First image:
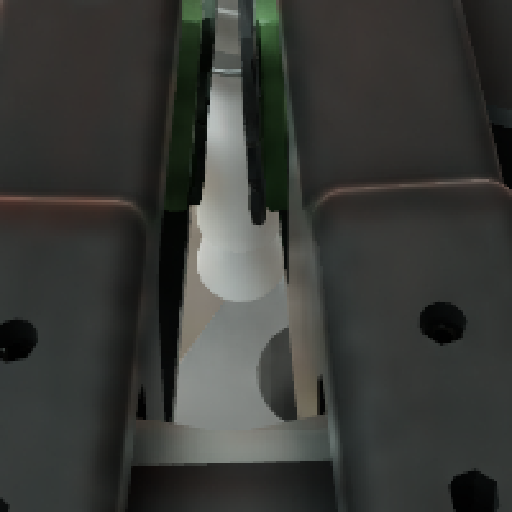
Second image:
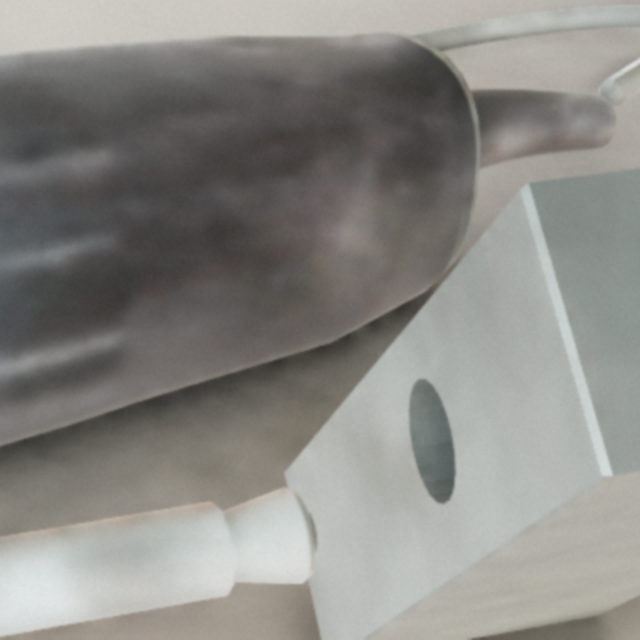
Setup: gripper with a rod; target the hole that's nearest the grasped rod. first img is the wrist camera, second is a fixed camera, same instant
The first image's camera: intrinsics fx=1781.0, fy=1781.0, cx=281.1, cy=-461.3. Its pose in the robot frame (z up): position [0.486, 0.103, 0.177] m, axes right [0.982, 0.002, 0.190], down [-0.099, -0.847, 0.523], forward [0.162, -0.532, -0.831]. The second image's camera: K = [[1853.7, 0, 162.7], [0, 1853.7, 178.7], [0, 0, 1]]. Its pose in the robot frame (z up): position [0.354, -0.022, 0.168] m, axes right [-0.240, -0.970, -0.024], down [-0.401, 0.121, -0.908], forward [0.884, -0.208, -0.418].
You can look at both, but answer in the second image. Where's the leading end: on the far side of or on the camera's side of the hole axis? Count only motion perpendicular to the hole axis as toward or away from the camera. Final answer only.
camera's side
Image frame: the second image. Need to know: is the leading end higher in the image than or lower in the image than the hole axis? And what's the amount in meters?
lower, 0.0073 m
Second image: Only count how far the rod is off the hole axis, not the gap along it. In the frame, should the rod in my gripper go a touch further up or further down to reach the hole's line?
up
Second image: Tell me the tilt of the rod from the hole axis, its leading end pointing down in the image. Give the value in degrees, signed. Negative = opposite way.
0
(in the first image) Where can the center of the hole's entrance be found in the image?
(316, 373)
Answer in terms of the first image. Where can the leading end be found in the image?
(241, 272)
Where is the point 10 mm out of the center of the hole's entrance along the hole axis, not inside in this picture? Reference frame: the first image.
(317, 320)
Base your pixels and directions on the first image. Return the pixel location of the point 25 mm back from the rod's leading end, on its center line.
(238, 120)
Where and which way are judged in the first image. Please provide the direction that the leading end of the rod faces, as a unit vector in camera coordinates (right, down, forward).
[0.00, 0.85, 0.53]
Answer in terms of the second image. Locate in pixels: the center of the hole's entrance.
(431, 441)
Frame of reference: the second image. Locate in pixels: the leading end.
(311, 532)
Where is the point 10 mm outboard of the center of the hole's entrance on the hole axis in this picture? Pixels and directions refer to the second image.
(343, 455)
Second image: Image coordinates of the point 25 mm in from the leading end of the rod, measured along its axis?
(74, 573)
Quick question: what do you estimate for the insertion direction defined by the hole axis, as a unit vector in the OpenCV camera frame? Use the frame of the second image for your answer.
[0.97, -0.12, 0.21]
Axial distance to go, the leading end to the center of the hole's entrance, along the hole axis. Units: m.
0.0163 m
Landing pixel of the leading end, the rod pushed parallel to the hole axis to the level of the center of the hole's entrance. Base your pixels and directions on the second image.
(458, 507)
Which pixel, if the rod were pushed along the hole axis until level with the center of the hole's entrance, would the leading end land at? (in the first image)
(243, 360)
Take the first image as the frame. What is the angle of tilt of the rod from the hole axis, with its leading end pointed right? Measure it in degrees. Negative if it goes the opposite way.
0
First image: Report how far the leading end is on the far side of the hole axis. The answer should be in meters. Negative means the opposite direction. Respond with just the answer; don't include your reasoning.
0.0017
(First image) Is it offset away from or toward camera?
Away
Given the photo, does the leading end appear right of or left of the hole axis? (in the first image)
left
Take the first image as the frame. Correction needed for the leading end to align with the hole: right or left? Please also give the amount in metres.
right, 0.0085 m
